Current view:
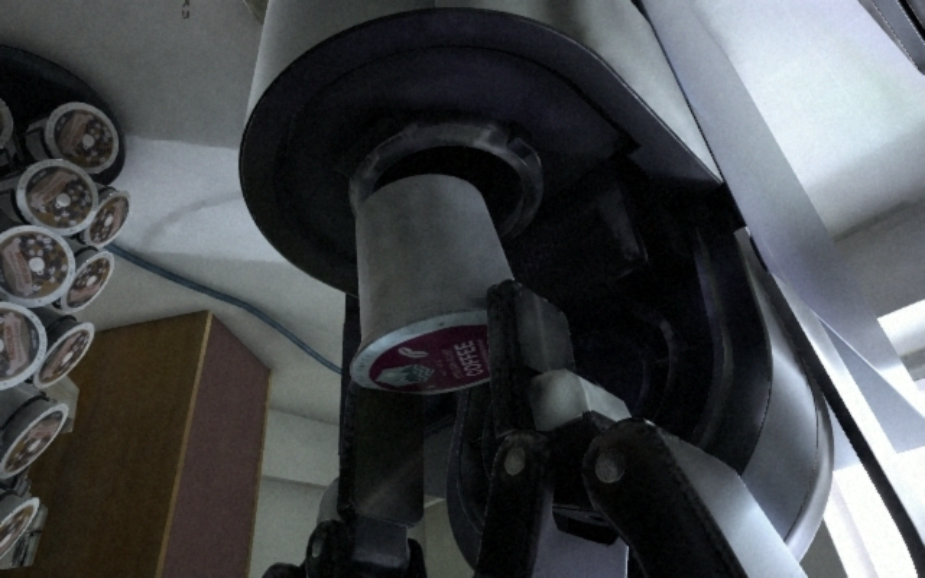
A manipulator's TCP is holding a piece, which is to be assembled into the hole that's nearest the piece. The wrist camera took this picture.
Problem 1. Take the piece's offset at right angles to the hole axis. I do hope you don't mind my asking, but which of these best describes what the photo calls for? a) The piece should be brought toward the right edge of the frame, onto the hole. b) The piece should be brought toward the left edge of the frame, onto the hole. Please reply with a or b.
a
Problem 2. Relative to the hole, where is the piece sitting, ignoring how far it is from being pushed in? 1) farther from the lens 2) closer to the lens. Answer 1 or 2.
2
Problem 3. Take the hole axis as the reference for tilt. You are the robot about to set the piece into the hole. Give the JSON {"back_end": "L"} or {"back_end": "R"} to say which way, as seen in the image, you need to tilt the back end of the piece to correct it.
{"back_end": "L"}
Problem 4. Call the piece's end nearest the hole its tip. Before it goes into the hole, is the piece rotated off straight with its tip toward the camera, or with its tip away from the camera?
It's rotated with its tip toward the camera.
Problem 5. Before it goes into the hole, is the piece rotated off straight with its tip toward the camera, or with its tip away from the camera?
It's rotated with its tip toward the camera.
